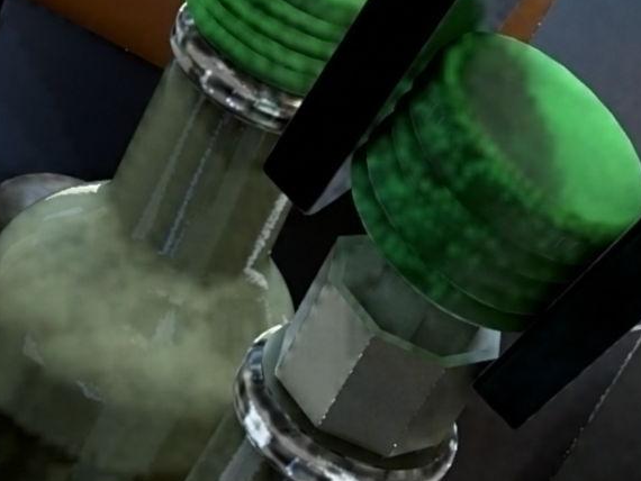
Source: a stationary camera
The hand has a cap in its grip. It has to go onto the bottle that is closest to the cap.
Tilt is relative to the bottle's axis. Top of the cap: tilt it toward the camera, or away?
Away
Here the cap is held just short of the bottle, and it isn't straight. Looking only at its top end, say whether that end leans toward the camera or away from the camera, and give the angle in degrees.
Toward the camera, 4.2°
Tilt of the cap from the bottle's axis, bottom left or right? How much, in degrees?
Left, 8.8 degrees
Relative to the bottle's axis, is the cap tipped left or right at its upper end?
Right
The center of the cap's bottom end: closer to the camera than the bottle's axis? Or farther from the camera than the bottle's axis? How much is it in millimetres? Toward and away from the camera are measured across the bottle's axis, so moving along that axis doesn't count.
Farther, 0.1 mm
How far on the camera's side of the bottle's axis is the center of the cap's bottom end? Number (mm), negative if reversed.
-0.1
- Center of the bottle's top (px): (418, 297)
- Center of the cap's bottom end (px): (453, 238)
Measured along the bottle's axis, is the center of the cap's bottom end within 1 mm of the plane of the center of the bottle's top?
No
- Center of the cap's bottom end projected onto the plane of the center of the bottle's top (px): (418, 296)
